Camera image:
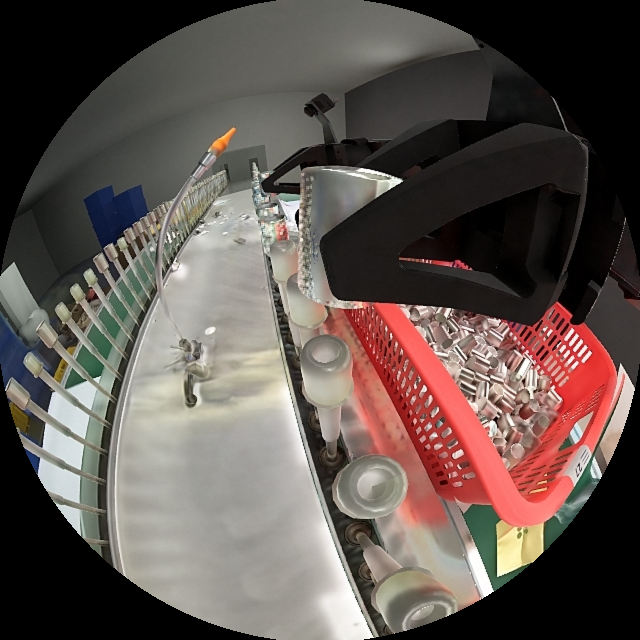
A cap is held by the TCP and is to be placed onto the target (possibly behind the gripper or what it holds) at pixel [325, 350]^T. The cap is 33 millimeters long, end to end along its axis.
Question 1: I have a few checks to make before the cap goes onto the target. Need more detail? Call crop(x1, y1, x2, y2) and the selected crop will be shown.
crop(190, 150, 470, 430)
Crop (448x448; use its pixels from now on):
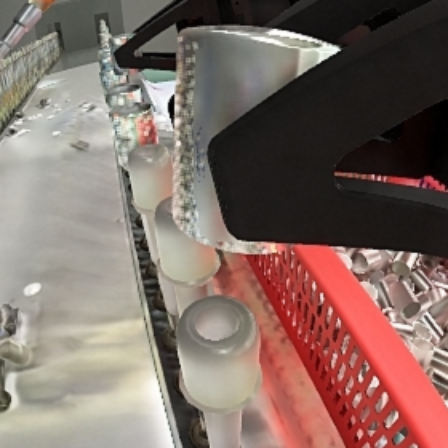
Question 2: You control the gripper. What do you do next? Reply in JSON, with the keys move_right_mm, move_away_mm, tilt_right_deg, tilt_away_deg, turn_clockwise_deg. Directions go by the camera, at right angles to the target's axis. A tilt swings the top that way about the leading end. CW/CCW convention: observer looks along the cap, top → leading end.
{"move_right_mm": -5.1, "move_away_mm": -3.2, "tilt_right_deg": -6, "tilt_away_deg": -5, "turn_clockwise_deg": 0}
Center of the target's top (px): x=217, y=320
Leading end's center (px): x=241, y=213
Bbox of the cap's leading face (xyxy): [172, 185, 309, 254]
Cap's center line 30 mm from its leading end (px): x=261, y=47
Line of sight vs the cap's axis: 61.6°
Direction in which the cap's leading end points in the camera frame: [-0.07, 0.78, 0.62]
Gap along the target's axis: 27 mm
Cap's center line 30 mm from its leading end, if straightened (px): x=241, y=47
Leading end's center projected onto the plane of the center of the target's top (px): x=239, y=310
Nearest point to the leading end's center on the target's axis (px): x=213, y=224
